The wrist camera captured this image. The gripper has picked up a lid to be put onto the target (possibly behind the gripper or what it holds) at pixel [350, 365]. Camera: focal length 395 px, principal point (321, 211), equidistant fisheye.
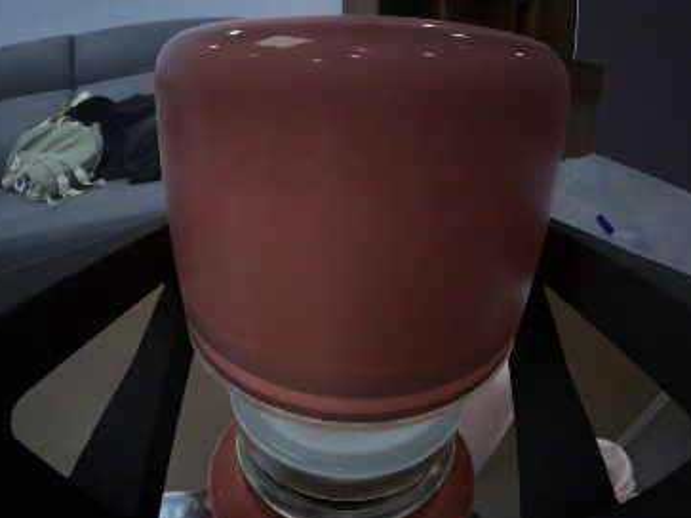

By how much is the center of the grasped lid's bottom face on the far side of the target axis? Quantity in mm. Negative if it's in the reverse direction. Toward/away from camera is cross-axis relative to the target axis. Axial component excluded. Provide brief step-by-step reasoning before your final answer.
Leading end at (352, 294), target at (350, 365)
Gap along the axis ≈ 15.5 mm
Pushed straight on, it lands at (349, 350)
Its miss has a component of 14.5 px away from the camera
Scale that way ≈ 3.29 px/mm
Offset = 14.5 / 3.29 = 4.4 mm
Answer: +4.4
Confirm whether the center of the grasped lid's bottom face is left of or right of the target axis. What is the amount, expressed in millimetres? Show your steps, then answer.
Leading end at (352, 294), target at (350, 365)
Gap along the axis ≈ 15.5 mm
Pushed straight on, it lands at (349, 350)
Its miss has a component of 2.5 px left
Scale that way ≈ 4.69 px/mm
Offset = 2.5 / 4.69 = 0.5 mm
Answer: Left, 0.5 mm
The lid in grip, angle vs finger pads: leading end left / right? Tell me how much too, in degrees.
0°
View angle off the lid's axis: 53°
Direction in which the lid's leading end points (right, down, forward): [-0.01, 0.91, 0.42]
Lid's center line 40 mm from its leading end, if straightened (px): (361, 82)
